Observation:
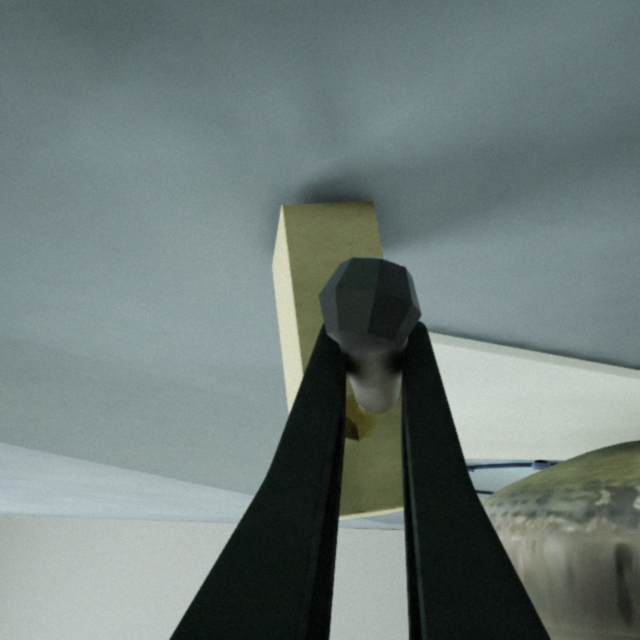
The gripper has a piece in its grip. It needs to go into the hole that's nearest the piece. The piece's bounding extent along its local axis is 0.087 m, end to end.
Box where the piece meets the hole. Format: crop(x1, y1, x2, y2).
crop(260, 280, 440, 460)
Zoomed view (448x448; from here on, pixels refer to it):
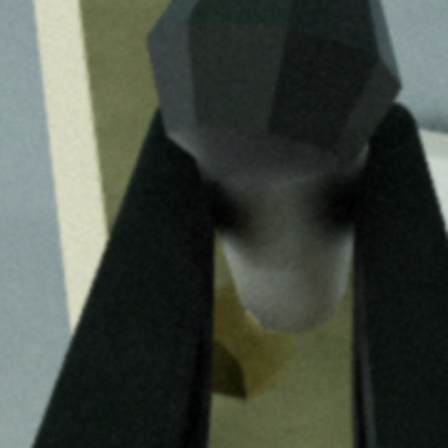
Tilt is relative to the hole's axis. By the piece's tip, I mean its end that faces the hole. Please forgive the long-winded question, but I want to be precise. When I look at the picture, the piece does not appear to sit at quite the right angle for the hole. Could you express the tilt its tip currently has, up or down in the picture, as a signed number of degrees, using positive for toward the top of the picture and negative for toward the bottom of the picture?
+5°
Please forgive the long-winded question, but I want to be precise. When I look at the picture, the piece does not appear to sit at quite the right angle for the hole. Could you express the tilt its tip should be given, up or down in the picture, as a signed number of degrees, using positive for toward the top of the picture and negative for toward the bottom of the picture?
-5°
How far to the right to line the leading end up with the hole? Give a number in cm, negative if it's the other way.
-0.2
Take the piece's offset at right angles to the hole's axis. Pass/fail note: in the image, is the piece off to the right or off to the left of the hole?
Off to the right
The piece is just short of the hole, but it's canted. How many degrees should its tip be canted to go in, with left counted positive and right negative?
+13°
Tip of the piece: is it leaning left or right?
Right.
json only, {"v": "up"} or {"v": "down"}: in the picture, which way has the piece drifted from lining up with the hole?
{"v": "up"}
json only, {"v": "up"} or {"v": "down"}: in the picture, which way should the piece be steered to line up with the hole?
{"v": "down"}
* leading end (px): (291, 279)
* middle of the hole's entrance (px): (239, 340)
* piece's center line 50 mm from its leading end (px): (282, 177)
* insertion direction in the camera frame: [-0.13, 0.33, 0.93]
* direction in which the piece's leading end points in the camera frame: [0.10, 0.25, 0.96]
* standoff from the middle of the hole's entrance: 1.8 cm
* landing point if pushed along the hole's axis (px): (256, 317)
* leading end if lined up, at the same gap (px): (273, 305)
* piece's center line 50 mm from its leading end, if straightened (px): (439, 121)
